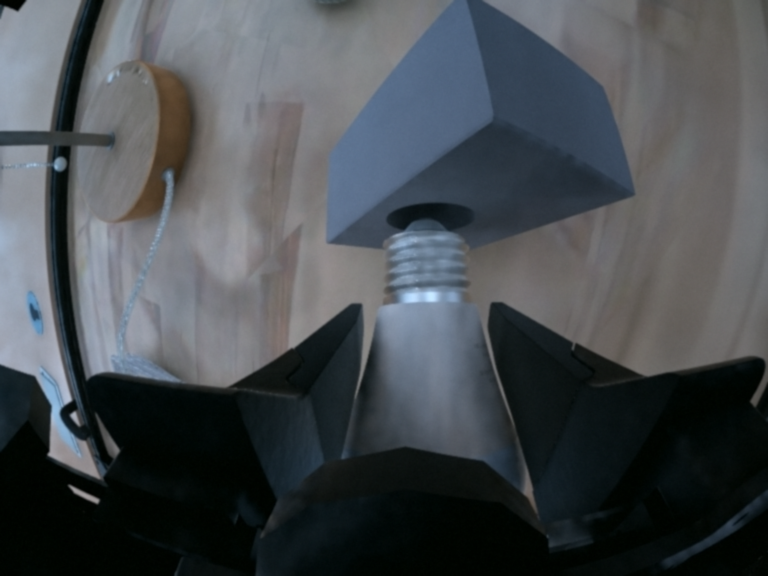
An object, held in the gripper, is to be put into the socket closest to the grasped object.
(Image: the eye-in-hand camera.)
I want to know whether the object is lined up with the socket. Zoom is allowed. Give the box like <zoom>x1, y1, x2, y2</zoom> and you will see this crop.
<zoom>150, 130, 580, 560</zoom>
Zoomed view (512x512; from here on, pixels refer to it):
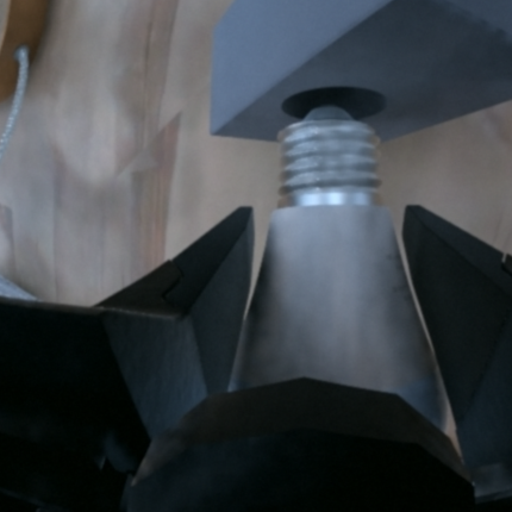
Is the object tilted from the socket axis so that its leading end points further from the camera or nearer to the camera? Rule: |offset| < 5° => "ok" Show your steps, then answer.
If it were straight, the object would be seen about 71° from end-on
It's seen about 70° from end-on
Its tail end leans 71 - 70 = 1° nearer to the camera, so its leading end points further from the camera
Final answer: ok
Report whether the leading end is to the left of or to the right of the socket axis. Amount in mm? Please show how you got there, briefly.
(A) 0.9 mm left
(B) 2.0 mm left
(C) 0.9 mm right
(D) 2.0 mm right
Leading end at (327, 107), socket at (334, 106)
Gap along the axis ≈ 0.2 mm
Pushed straight in, it lands at (327, 107)
Its miss has a component of 7.6 px to the left
Scale that way ≈ 3.79 px/mm
Offset = 7.6 / 3.79 = 2.0 mm
Final answer: B
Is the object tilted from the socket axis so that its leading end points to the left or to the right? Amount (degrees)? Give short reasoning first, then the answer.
Leading end at (327, 107)
50 mm back along its center line: (332, 301)
If it were straight, that would be at (332, 301)
The difference has a component of 0.7 px to the left
At about 4.0 px/mm, that's 0.7 / 4.0 = 0.2 mm
Its tail end leans asin(0.2 / 50) = 0° that way
Final answer: 0°
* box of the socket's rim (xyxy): [281, 86, 388, 121]
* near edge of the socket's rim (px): (334, 86)
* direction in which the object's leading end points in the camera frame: [-0.01, -0.99, 0.16]
